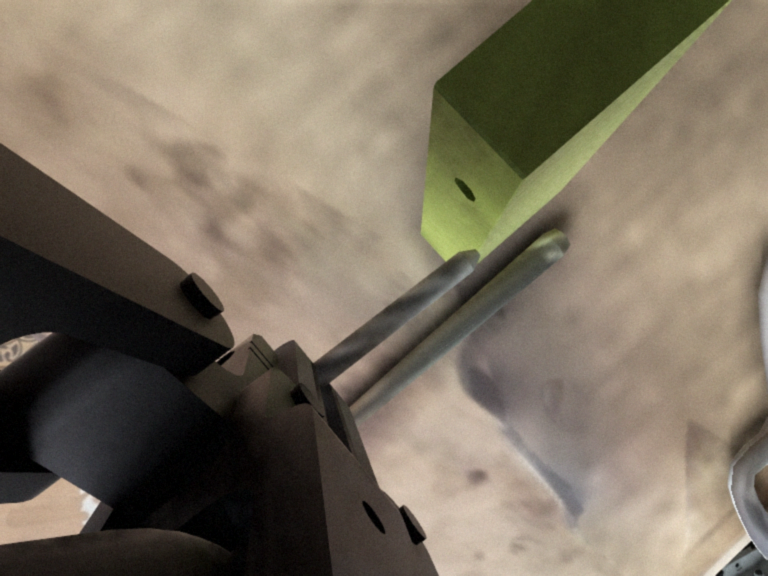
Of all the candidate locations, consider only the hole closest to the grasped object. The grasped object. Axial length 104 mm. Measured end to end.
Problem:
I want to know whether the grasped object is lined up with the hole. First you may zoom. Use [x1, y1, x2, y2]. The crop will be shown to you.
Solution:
[340, 110, 570, 340]
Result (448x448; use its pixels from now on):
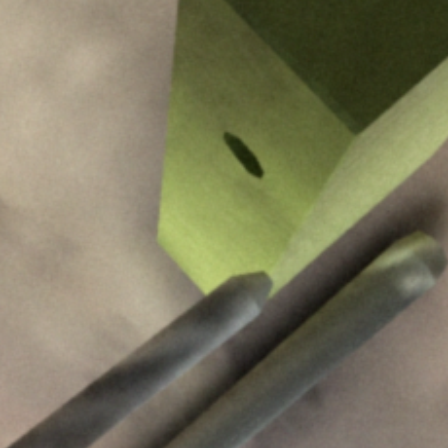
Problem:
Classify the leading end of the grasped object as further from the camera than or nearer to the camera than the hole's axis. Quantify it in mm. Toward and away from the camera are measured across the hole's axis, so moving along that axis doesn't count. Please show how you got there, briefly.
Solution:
Leading end at (267, 278), hole at (243, 155)
Gap along the axis ≈ 5.0 mm
Pushed straight in, it lands at (303, 247)
Its miss has a component of 15.9 px further from the camera
Scale that way ≈ 2.72 px/mm
Offset = 15.9 / 2.72 = 5.8 mm
=> 5.8 mm further
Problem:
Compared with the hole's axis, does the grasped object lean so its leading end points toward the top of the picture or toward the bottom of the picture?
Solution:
down
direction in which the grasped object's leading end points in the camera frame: [0.79, -0.61, 0.06]
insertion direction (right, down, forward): [0.75, -0.66, 0.05]
